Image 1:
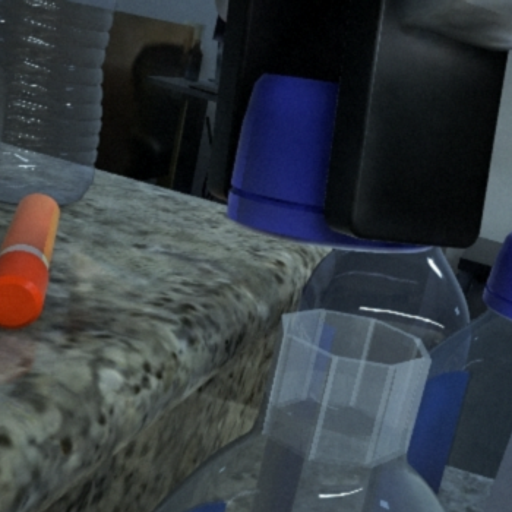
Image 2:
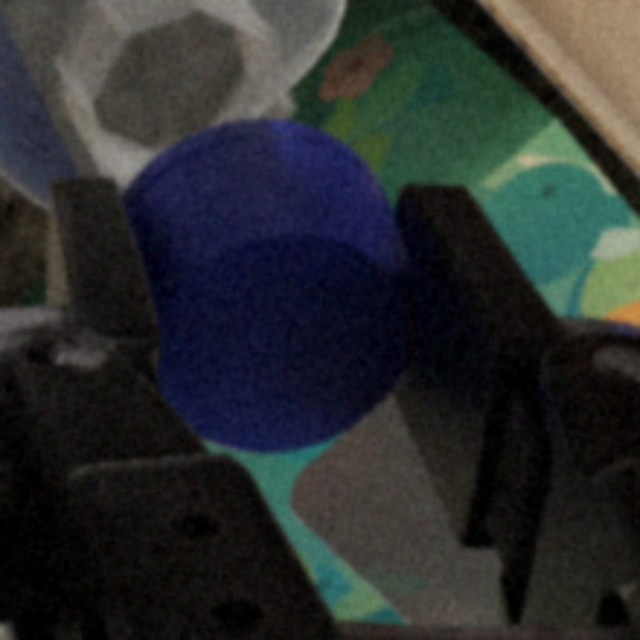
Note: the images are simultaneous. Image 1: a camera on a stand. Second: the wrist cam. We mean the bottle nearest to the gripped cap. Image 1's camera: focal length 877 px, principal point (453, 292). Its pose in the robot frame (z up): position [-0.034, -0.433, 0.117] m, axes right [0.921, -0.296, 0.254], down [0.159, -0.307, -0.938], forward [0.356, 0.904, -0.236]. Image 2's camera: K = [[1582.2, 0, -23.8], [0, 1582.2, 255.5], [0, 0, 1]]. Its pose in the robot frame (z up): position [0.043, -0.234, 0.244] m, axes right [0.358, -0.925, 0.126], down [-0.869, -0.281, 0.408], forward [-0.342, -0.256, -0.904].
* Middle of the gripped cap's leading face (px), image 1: (334, 233)
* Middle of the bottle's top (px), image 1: (355, 336)
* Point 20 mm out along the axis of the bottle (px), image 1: (384, 220)
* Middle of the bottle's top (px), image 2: (188, 106)
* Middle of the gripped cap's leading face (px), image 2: (245, 247)
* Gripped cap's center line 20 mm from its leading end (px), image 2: (279, 339)
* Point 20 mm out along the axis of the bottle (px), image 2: (234, 167)
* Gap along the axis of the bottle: 17.7 mm
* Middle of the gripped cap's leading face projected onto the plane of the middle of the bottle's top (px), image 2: (204, 188)
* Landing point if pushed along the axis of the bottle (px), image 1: (309, 342)
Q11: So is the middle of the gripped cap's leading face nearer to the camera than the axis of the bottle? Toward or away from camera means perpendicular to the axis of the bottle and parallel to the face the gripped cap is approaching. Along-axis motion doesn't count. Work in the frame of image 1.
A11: Yes
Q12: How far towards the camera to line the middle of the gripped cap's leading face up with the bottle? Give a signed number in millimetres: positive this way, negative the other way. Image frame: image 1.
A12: -8.2
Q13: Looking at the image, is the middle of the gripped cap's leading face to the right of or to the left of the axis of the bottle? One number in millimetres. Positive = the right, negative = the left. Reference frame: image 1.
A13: -7.0
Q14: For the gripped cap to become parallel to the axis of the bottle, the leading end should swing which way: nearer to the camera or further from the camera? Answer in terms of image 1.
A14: Further
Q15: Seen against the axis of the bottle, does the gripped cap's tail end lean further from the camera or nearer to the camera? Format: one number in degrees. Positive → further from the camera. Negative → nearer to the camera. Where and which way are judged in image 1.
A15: 3
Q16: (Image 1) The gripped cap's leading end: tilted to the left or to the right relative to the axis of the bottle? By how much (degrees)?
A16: Right, 6°
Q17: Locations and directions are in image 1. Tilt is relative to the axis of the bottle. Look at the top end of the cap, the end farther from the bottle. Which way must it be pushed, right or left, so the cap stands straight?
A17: Right
